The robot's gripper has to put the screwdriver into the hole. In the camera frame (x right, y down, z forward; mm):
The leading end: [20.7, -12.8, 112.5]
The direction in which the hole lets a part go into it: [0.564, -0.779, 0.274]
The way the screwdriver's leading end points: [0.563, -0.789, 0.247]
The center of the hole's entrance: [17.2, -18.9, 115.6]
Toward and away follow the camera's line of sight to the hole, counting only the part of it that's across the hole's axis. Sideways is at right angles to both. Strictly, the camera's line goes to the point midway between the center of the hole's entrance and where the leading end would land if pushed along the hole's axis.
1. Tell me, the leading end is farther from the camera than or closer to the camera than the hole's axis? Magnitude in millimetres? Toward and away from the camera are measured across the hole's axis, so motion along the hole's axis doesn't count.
Closer, 2 mm
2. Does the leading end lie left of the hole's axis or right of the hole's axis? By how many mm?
Right, 7 mm
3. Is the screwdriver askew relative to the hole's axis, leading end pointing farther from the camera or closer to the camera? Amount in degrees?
Closer, 2 degrees
